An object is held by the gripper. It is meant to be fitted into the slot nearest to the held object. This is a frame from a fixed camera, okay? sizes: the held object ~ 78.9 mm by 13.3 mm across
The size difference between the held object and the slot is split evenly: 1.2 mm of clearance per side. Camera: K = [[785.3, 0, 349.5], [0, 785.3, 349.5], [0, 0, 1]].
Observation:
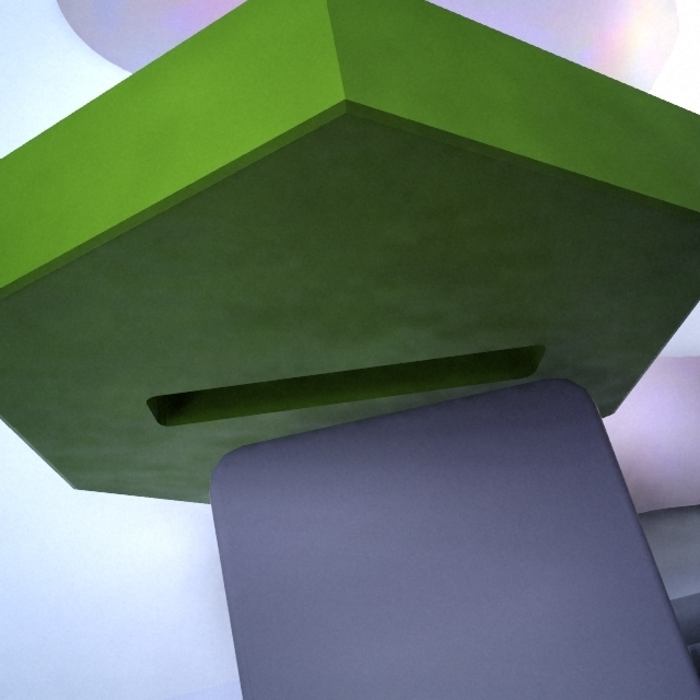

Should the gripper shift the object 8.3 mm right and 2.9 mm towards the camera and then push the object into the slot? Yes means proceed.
No. That move goes the wrong way. Tilt the object's back end 4.3° left and 4.6° towards the camera, pivoting on its leading end. Shift the object 8.3 mm left and 2.9 mm towards the camera. Then guide it straight in.

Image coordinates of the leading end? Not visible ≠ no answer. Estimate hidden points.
(395, 418)

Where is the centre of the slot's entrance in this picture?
(349, 386)

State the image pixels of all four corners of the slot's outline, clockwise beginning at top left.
(143, 397), (549, 343), (533, 376), (160, 427)

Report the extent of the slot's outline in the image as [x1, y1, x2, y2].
[143, 343, 549, 427]

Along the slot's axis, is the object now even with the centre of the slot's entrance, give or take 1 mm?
no

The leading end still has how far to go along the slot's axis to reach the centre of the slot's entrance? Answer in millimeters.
7.4 mm

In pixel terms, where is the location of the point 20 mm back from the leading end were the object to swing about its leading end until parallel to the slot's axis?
(413, 512)

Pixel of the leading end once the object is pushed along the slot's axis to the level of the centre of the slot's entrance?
(389, 385)

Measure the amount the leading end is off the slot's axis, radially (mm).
8.8
